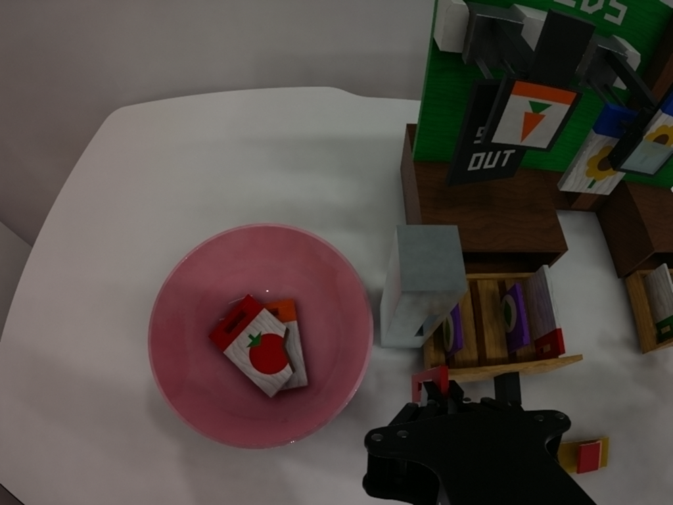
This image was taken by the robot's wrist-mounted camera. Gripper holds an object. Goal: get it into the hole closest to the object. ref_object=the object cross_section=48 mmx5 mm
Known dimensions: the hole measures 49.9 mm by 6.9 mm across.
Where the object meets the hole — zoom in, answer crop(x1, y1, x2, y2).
crop(390, 290, 490, 390)
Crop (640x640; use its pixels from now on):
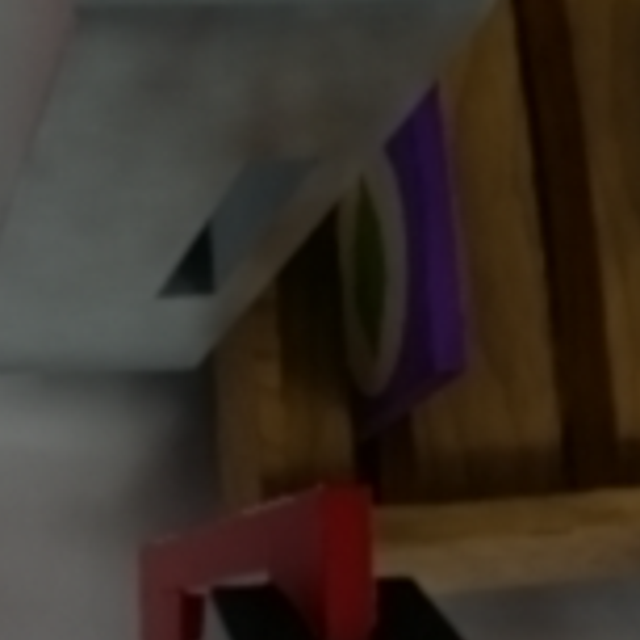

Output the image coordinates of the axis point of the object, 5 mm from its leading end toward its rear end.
[244, 570]

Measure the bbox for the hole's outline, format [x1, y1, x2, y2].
[153, 157, 322, 298]

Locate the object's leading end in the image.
[242, 519]

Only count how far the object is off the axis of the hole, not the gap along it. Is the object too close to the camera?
No.

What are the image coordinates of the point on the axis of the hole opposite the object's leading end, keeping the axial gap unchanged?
[245, 513]

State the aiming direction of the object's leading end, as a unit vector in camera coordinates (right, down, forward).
[0.03, -0.89, 0.45]

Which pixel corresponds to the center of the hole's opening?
[229, 235]

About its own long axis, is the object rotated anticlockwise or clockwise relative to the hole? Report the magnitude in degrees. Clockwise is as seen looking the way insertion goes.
10° clockwise

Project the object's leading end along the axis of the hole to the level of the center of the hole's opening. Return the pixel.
[227, 247]

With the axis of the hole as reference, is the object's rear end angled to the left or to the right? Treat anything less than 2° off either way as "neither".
neither

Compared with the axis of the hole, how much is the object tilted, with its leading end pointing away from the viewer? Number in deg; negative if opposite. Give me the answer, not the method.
-1

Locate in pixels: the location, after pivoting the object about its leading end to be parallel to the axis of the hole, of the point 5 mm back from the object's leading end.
[245, 570]
